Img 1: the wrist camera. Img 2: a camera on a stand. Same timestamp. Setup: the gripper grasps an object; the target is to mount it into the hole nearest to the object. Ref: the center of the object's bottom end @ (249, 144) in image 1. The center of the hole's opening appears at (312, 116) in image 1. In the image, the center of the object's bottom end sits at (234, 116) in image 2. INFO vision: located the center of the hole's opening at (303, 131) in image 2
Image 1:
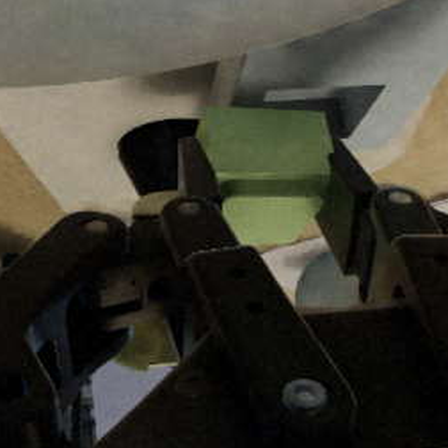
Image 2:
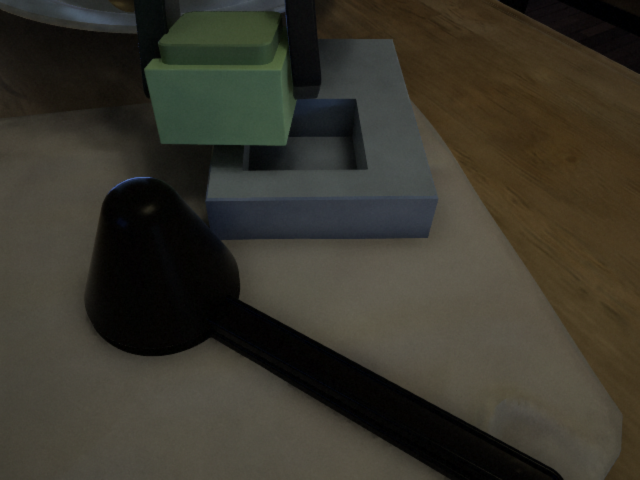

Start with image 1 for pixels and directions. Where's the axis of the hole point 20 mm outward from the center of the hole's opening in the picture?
(327, 183)
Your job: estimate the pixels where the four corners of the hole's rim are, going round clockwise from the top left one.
(267, 90), (387, 84), (348, 138), (244, 146)
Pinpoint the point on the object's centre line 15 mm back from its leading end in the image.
(257, 192)
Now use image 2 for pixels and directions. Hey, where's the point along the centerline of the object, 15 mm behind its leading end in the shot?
(227, 62)
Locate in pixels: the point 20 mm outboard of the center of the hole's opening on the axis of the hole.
(304, 68)
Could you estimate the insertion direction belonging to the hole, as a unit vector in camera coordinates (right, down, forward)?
[-0.03, 0.67, 0.74]
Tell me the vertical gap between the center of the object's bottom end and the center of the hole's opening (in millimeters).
6.1
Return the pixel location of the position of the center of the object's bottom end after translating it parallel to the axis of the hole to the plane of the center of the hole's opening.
(236, 135)
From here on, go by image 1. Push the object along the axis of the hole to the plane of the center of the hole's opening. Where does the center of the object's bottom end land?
(246, 123)
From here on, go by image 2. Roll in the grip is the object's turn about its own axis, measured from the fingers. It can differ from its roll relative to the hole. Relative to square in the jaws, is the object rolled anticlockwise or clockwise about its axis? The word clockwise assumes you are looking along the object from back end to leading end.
Clockwise
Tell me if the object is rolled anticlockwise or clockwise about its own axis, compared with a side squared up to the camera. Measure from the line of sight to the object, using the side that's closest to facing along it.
Clockwise
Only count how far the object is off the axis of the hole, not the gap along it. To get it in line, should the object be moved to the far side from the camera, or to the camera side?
To the far side from the camera, 0.8 mm.
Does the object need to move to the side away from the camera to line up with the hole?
Yes
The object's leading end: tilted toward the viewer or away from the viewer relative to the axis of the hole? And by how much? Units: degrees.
10 degrees toward
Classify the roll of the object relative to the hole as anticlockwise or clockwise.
Clockwise
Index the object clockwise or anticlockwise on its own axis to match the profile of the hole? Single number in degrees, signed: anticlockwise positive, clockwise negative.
7
